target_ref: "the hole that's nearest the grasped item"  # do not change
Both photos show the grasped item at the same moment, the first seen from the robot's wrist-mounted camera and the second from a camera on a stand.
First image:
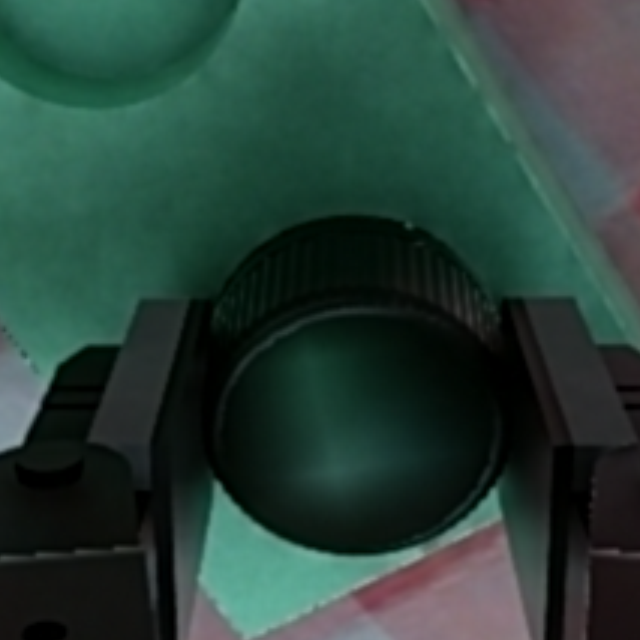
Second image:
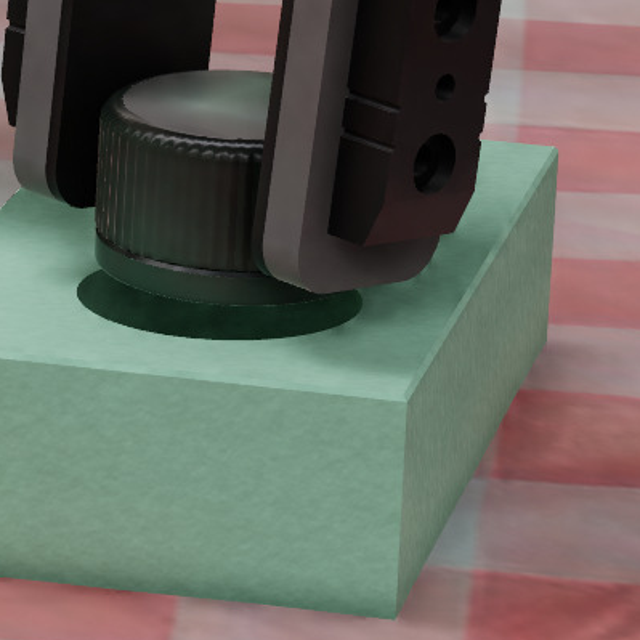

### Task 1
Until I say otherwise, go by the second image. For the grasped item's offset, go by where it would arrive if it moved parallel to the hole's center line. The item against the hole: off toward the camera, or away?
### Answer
away

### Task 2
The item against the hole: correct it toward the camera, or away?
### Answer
toward the camera

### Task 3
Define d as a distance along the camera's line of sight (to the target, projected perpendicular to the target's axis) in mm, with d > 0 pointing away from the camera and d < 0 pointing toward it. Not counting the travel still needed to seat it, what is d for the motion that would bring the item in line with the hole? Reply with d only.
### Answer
-1.1

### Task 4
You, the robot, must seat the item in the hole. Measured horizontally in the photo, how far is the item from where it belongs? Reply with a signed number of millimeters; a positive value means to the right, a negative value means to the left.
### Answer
+1.3 mm

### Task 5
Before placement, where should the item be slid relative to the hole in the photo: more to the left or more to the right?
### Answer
It should be slid more to the left.

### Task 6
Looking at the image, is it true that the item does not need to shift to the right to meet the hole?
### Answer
Yes
